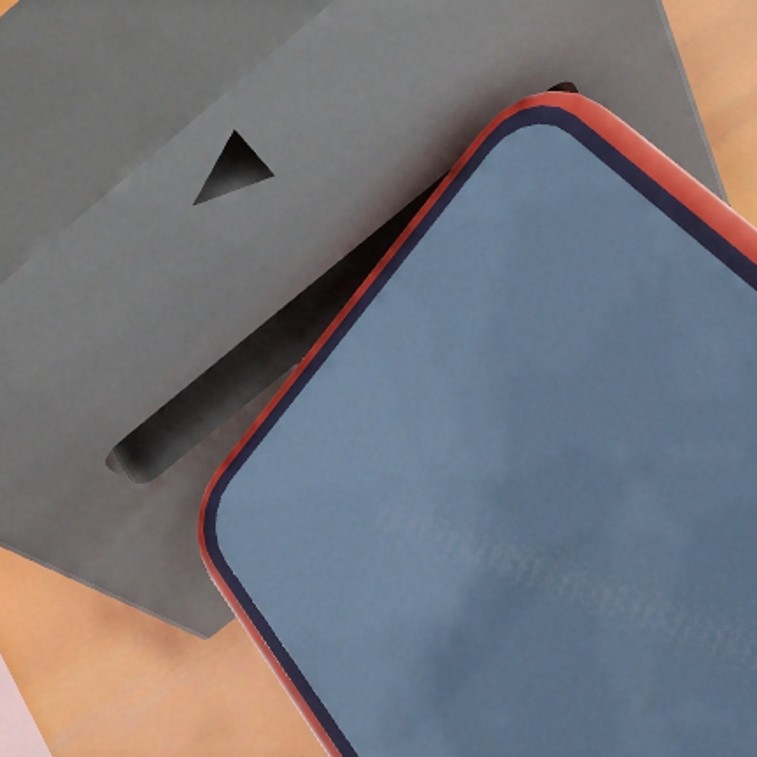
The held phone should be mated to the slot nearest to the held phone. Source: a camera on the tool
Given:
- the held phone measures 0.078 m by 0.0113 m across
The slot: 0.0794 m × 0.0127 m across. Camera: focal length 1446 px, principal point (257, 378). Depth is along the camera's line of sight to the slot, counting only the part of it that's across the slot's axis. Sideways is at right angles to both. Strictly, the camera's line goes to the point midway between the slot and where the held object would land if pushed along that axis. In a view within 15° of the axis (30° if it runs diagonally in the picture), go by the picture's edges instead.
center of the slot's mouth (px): (344, 291)
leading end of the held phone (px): (362, 312)
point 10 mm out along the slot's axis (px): (383, 341)
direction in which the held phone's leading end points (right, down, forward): [-0.49, -0.63, 0.61]
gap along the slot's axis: 5.6 mm
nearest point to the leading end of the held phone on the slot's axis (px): (366, 319)
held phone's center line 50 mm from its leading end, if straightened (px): (593, 610)
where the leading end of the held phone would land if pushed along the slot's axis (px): (340, 284)
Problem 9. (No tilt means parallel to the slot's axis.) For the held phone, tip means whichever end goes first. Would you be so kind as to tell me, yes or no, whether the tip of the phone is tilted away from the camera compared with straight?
Yes
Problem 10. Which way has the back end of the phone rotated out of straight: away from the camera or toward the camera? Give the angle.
Toward the camera, 4°
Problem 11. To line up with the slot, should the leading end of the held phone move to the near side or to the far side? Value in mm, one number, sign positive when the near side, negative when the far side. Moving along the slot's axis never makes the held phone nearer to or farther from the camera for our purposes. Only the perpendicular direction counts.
-2.0
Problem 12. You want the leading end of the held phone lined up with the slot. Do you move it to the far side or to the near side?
far side
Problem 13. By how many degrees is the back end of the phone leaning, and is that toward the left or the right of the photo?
3°, toward the right.
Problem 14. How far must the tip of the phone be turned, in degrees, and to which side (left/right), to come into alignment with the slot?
3 degrees, right
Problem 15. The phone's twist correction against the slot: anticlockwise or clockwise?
The twist correction is clockwise.
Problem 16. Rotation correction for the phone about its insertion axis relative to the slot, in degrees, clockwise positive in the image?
+16
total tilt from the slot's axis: 5°
